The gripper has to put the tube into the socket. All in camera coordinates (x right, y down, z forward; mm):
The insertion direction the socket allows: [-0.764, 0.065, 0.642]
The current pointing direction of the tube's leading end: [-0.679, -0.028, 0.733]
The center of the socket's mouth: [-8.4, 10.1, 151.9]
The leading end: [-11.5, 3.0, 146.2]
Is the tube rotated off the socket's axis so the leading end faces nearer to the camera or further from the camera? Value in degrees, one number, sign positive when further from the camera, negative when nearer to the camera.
7
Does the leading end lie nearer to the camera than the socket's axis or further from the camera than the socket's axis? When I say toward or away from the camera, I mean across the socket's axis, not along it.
nearer
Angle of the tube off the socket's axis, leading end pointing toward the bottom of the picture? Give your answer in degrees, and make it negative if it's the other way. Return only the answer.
-5
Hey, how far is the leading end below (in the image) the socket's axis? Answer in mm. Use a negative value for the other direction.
-6.9
